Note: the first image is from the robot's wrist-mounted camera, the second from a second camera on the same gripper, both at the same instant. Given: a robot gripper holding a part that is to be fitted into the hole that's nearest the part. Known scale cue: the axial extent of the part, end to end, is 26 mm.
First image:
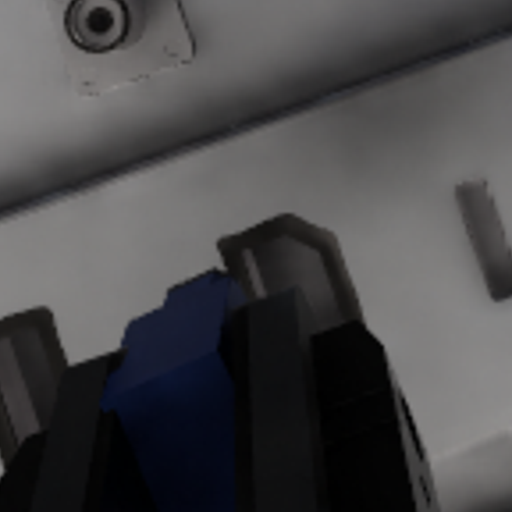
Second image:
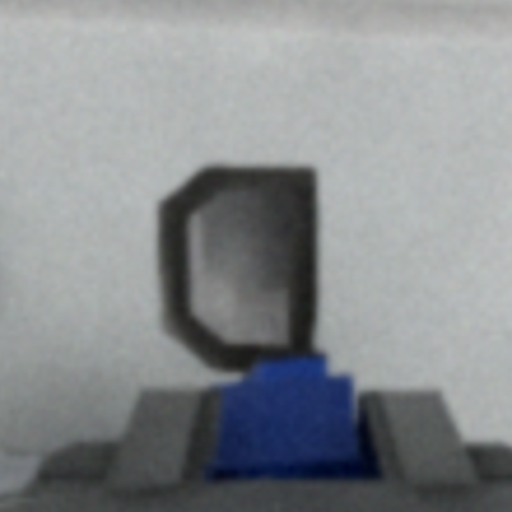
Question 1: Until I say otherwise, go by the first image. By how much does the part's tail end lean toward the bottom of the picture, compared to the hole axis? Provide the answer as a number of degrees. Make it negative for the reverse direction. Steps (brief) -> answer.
Leading end at (229, 334)
20 mm back along its center line: (212, 431)
If it were straight, that would be at (213, 391)
The difference has a component of 41.9 px toward the bottom of the picture
At about 10.3 px/mm, that's 41.9 / 10.3 = 4.1 mm
Its tail end leans asin(4.1 / 20) = 12° that way, so its leading end points toward the top of the picture
So: 12
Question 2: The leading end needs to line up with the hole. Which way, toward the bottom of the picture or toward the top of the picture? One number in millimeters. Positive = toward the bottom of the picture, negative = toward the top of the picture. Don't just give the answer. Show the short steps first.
Leading end at (229, 334), hole at (297, 305)
Gap along the axis ≈ 21.0 mm
Pushed straight in, it lands at (241, 291)
Its miss has a component of 14.9 px toward the top of the picture
Scale that way ≈ 7.55 px/mm
Offset = 14.9 / 7.55 = 2.0 mm
So: 2.0
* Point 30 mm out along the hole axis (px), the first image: (292, 375)
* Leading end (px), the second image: (290, 436)
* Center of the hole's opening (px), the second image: (239, 270)
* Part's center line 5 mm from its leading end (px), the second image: (290, 461)
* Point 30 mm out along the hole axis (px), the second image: (207, 455)
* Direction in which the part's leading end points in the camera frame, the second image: [-0.06, -0.43, 0.90]
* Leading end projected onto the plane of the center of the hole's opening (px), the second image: (304, 310)
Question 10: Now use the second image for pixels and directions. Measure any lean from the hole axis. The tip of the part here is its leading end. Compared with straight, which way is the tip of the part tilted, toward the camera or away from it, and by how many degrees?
Away from the camera, 11°
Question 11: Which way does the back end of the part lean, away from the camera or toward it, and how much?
Toward the camera, 11 degrees.
